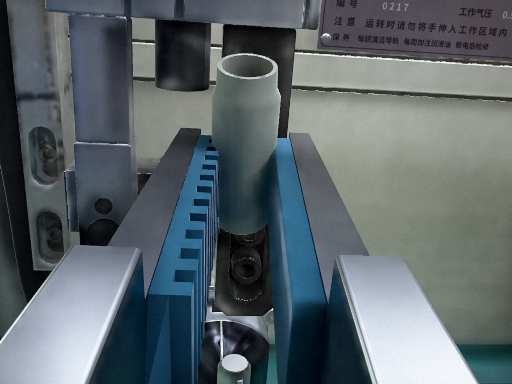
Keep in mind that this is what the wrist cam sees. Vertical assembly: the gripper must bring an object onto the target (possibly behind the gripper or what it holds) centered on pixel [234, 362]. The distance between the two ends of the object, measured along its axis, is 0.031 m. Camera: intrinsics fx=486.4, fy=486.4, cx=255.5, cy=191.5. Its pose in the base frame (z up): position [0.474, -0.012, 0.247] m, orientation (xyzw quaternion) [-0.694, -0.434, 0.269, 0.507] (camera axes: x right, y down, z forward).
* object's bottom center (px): (241, 216)
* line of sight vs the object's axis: 48°
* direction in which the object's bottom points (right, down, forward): [-0.05, 0.78, 0.62]
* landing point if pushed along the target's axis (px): (231, 371)
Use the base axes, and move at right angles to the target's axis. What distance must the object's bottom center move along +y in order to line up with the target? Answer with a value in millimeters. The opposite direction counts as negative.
1.8
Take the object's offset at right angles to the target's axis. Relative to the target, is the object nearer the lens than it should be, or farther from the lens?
Nearer
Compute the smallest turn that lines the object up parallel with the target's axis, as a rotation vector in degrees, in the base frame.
[-10, -16, 0]
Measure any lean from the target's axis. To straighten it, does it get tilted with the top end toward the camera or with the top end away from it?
Top away
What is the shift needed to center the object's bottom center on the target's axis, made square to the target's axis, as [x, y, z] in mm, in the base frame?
[-2.3, 1.8, 0.0]
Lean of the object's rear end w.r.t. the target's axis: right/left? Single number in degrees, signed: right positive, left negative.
-1
